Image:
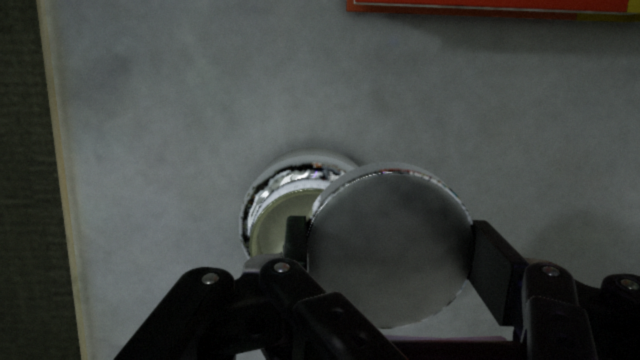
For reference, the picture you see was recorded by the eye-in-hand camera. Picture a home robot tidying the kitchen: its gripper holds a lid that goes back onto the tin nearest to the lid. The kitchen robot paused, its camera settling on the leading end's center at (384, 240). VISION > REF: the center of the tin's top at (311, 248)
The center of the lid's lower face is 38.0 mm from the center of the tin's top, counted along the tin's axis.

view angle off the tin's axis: 24°
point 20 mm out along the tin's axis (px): (311, 267)
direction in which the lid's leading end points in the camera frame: [-0.02, -0.28, 0.96]
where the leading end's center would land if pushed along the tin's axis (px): (372, 209)
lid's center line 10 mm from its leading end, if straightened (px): (389, 251)
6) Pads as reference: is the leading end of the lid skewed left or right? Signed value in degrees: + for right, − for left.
+1
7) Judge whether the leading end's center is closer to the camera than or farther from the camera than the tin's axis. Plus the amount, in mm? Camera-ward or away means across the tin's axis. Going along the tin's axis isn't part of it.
closer, 14.7 mm
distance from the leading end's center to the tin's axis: 35.0 mm
